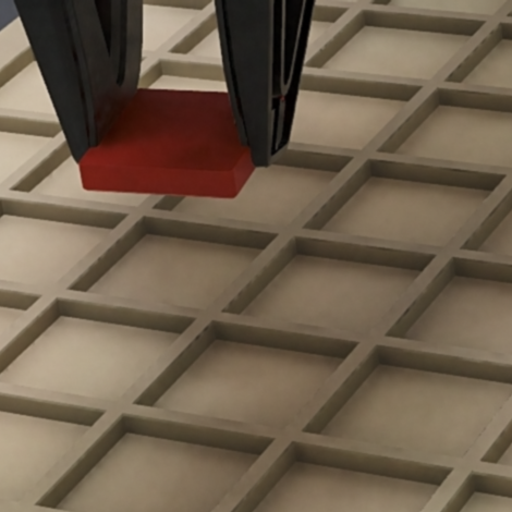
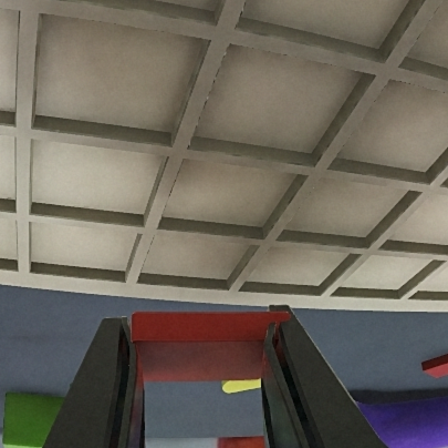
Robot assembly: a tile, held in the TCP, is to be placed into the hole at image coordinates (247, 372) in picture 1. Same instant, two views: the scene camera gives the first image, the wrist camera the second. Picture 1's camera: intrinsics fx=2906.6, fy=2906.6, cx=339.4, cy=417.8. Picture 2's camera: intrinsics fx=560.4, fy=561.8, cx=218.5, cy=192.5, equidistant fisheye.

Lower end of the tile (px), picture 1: [186, 156]
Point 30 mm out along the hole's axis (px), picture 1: [222, 203]
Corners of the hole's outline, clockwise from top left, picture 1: [213, 320], [358, 342], [283, 428], [133, 403]
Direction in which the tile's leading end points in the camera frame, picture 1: [0.11, 0.83, 0.54]
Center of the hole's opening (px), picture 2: [228, 203]
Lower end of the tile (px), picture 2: [202, 337]
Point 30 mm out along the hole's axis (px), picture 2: [239, 333]
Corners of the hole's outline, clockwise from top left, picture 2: [184, 158], [307, 175], [263, 239], [157, 228]
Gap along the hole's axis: 33.7 mm
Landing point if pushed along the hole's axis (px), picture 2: [195, 180]
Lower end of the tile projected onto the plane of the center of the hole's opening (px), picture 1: [215, 344]
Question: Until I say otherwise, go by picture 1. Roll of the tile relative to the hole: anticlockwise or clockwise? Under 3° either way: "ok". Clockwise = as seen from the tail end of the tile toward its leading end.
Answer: Anticlockwise
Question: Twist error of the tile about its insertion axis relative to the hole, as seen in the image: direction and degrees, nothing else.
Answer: counterclockwise 8°
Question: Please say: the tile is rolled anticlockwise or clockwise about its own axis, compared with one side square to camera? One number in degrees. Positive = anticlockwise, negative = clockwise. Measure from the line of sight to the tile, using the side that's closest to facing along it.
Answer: -25
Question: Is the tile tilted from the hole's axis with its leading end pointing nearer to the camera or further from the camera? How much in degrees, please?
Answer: Further, 1°
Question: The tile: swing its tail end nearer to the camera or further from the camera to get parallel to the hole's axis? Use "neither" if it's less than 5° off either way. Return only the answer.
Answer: neither
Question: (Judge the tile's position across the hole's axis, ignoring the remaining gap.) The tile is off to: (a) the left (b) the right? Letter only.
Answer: a
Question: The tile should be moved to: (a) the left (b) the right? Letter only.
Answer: b
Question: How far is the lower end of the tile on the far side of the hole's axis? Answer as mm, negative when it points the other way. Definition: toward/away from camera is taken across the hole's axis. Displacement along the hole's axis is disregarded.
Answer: 10.6
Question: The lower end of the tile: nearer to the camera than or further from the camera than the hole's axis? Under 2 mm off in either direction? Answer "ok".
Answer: Further
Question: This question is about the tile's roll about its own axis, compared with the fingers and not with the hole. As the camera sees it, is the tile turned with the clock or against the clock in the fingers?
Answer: with
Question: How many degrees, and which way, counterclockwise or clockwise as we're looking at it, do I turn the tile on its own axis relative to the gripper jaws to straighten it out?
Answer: 7 degrees counterclockwise
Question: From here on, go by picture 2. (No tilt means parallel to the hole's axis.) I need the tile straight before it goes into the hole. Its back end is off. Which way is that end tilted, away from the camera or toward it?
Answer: Away from the camera.
